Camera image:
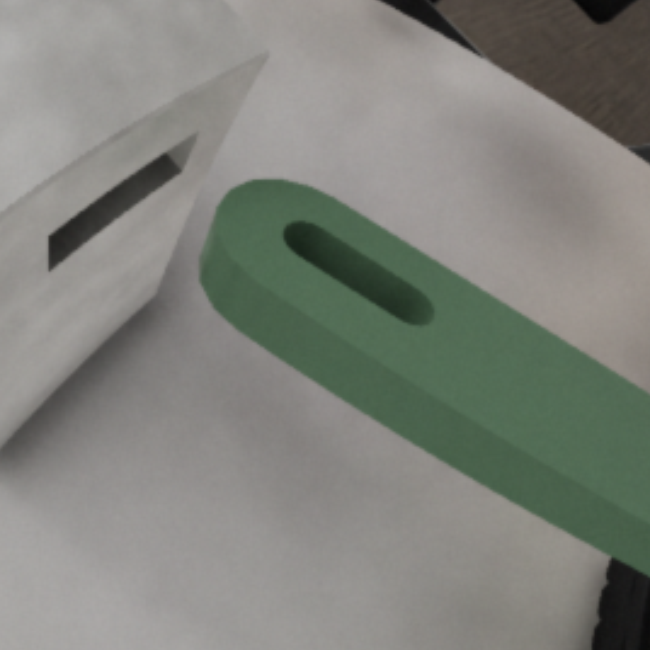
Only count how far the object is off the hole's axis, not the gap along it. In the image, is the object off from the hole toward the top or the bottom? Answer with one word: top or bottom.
top
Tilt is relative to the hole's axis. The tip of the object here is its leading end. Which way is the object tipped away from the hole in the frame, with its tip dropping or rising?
dropping
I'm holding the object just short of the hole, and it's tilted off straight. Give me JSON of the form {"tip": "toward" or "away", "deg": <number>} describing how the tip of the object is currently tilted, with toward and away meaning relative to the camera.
{"tip": "away", "deg": 6}
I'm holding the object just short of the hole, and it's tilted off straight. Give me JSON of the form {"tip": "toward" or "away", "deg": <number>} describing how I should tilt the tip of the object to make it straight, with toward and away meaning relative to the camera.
{"tip": "toward", "deg": 6}
